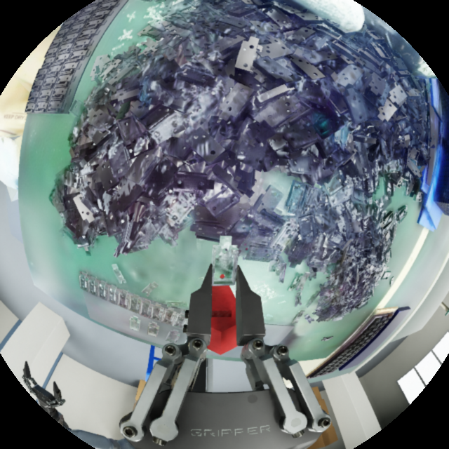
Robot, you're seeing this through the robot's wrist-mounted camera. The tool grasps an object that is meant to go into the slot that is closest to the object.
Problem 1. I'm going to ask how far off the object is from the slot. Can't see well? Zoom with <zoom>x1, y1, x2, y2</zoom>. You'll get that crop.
<zoom>160, 210, 290, 340</zoom>
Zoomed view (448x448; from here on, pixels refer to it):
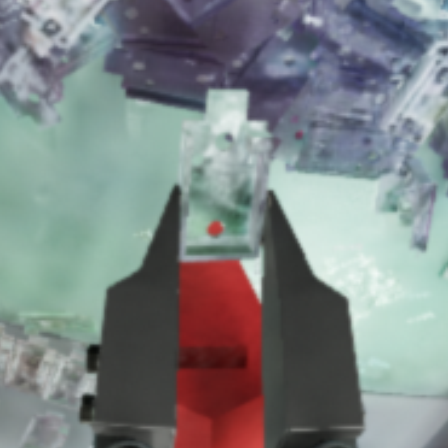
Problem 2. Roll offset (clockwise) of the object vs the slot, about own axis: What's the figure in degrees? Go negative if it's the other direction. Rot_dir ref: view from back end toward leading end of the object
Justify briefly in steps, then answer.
Across its leading end, its midline runs from (175,255) to (255,252)
Matched to the slot, that would run from (174,251) to (256,256)
So it's rolled about 10° counterclockwise
Final answer: -10
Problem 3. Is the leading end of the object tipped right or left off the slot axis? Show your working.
Leading end at (215,254)
30 mm back along its center line: (227,128)
If it were straight, that would be at (219,139)
The difference has a component of 8.5 px right
At about 4.86 px/mm, that's 8.5 / 4.86 = 1.7 mm
Its back end leans asin(1.7 / 30) = 3° that way, so its leading end points left
Final answer: Left
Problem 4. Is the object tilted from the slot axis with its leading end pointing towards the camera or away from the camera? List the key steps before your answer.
If it were straight, the object would be seen about 50° from end-on
It's seen about 63° from end-on
Its back end leans 63 - 50 = 13° away from the camera, so its leading end points towards the camera
Final answer: Towards
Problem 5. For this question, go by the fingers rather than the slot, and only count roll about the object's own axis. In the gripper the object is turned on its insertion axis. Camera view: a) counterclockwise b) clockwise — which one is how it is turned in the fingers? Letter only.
a
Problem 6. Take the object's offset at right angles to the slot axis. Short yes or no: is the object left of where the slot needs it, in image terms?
No
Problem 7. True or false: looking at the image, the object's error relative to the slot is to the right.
True
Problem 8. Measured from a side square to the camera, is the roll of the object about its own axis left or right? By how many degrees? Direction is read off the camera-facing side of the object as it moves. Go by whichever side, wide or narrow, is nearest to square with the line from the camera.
15° right
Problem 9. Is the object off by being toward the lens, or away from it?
Away from the lens, 3.1 mm.
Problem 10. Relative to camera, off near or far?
Far
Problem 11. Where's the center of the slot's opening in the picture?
(209,357)
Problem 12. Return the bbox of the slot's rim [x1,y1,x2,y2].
[169, 345, 250, 368]
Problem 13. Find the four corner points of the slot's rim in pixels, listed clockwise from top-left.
(169,345), (247,345), (250,367), (169,368)
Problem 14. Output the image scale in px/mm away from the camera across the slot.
2.9
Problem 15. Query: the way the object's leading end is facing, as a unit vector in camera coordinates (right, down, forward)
[-0.09, 0.99, 0.14]
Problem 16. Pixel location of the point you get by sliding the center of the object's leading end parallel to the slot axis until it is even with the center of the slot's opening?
(213,348)
